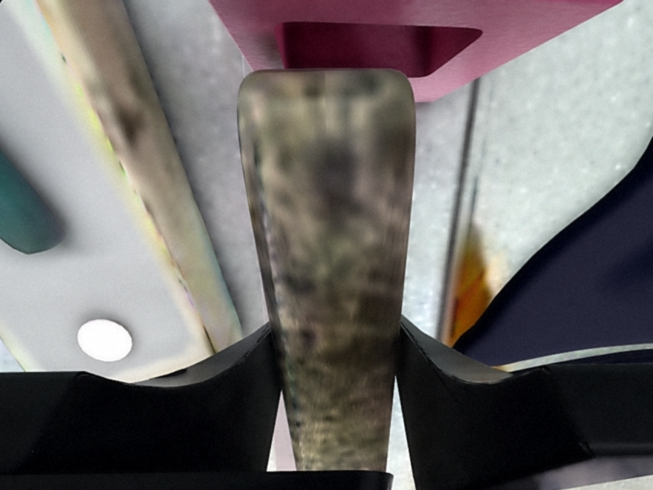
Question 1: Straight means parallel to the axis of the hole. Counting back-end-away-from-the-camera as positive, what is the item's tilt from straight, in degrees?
9 degrees

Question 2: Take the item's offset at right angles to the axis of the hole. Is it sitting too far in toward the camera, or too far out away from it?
Too far in toward the camera

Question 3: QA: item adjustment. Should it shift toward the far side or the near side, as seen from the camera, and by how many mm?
Far side, 2.5 mm

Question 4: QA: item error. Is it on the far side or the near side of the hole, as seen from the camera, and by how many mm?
Near side, 2.5 mm

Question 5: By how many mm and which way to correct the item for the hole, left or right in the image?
12.2 mm right
